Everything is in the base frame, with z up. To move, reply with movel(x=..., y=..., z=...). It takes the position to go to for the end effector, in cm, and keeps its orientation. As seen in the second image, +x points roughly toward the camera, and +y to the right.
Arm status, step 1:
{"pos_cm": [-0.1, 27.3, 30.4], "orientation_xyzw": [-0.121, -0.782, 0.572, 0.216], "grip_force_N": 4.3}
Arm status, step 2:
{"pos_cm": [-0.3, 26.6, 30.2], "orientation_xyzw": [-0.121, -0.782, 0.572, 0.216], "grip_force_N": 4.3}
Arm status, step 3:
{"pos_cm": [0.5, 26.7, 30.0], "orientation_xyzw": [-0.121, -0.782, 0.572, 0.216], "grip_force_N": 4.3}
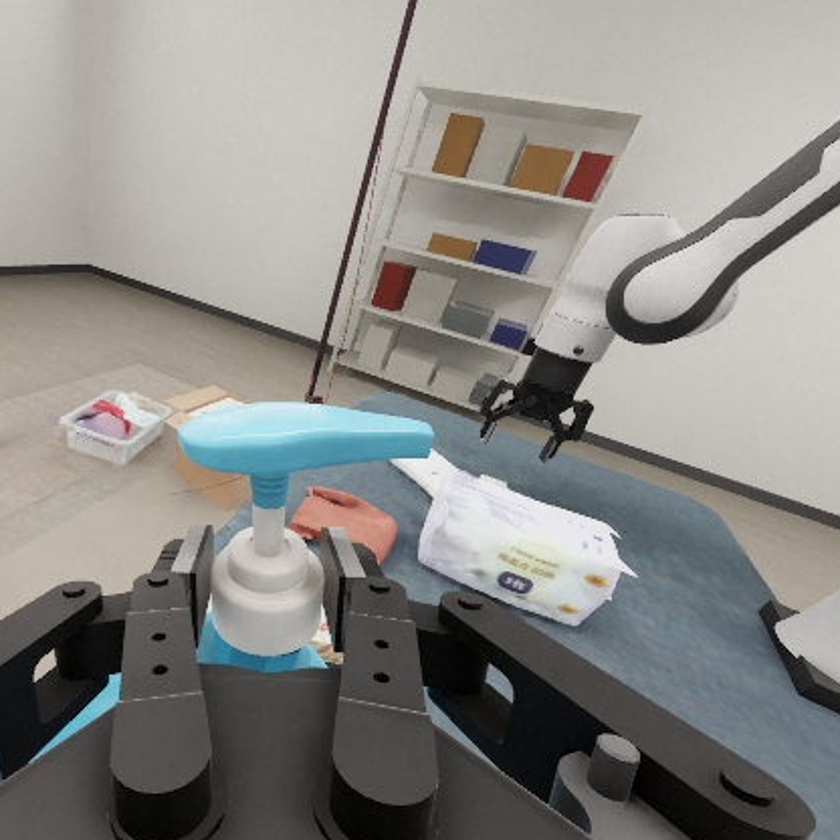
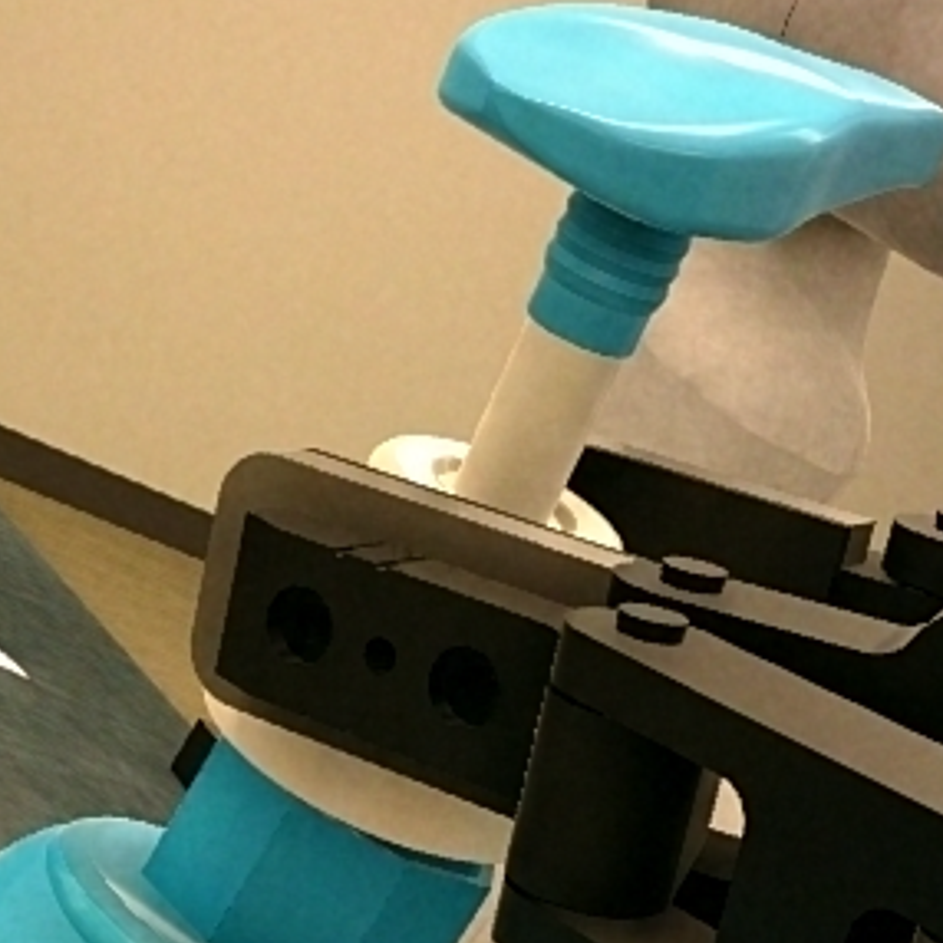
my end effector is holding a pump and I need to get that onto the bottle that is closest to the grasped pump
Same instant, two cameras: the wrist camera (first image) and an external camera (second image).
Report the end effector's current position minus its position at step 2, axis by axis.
[0.8, 0.1, -0.2]
